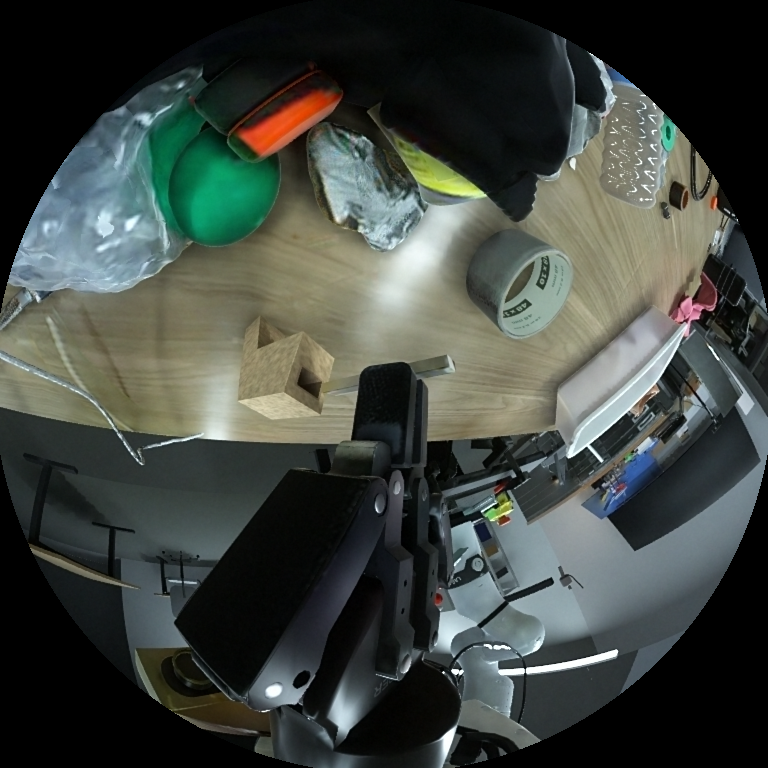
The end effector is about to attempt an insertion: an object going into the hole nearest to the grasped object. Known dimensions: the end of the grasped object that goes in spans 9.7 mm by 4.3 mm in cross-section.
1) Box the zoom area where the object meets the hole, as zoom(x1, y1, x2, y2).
zoom(280, 340, 380, 440)
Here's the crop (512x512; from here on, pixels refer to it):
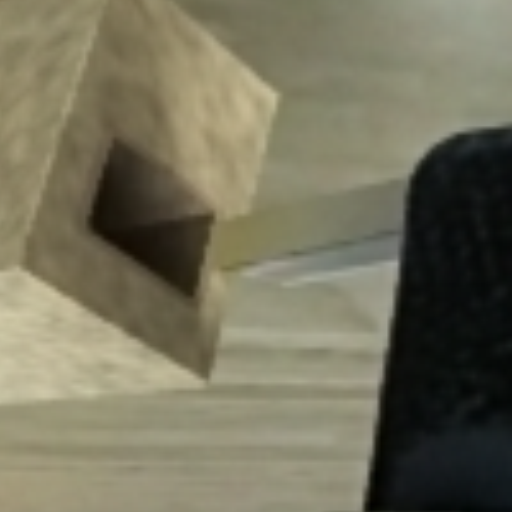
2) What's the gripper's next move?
Tilt the object's back end 2 degrees down in the image and 3 degrees closer to the camera, pivoting on its leading end. Twist it 16 degrees clockwise, as seen from its back end. Shift the object 0.48 cm up in the image. Then push it straight in.
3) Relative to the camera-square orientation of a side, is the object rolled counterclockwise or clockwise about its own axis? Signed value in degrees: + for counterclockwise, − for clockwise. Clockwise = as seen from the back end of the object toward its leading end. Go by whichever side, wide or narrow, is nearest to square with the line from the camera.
-19
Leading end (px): [247, 256]
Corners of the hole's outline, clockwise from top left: [113, 135], [216, 211], [193, 300], [85, 227]
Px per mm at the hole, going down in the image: 10.5
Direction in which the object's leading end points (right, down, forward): [-0.88, 0.18, 0.43]
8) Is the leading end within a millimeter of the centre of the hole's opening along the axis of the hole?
No
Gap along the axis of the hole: 1.15 cm
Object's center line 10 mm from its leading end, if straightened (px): [334, 241]
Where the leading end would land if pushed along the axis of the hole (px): [157, 270]
